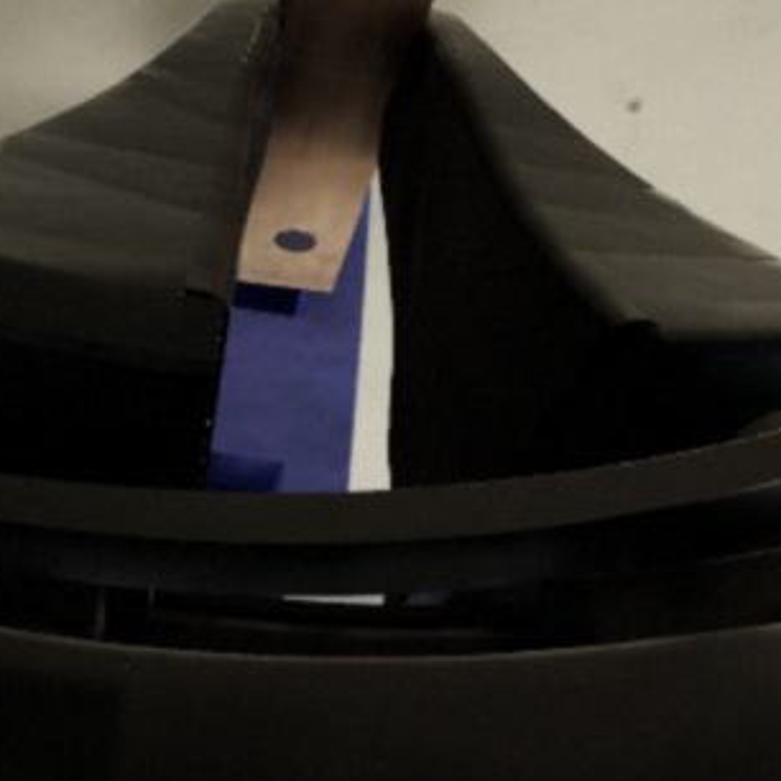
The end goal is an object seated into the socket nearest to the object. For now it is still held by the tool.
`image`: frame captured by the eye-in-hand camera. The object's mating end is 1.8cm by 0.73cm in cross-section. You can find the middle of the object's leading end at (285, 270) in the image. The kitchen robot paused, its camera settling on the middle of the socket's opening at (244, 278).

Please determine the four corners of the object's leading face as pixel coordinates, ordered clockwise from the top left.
(240, 247), (333, 259), (331, 293), (235, 280)
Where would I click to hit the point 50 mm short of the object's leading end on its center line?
(326, 93)
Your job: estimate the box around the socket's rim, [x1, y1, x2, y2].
[176, 239, 309, 317]
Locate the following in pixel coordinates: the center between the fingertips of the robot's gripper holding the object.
(332, 68)
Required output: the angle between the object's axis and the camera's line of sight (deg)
29 deg
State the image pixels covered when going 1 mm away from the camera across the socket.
4.6
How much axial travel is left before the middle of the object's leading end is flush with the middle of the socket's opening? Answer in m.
0.0021 m
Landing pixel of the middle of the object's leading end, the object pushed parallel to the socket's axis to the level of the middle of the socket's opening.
(284, 275)
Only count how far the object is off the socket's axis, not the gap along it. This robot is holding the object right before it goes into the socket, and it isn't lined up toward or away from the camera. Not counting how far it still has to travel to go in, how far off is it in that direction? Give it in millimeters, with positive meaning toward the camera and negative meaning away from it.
-2.1 mm
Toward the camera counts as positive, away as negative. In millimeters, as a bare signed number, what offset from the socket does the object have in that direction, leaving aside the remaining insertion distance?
-2.1
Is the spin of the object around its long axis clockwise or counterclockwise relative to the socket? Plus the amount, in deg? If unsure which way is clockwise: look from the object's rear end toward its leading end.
counterclockwise, 2 deg
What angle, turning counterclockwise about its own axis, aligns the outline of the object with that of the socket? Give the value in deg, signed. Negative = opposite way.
-2
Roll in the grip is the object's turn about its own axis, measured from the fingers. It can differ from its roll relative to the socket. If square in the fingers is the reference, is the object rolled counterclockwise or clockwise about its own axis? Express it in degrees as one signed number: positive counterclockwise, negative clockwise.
0
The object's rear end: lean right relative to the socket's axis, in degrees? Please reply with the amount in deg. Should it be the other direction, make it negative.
0
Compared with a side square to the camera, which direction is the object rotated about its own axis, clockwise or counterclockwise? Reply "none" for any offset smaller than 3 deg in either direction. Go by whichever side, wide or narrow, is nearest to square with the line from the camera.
counterclockwise
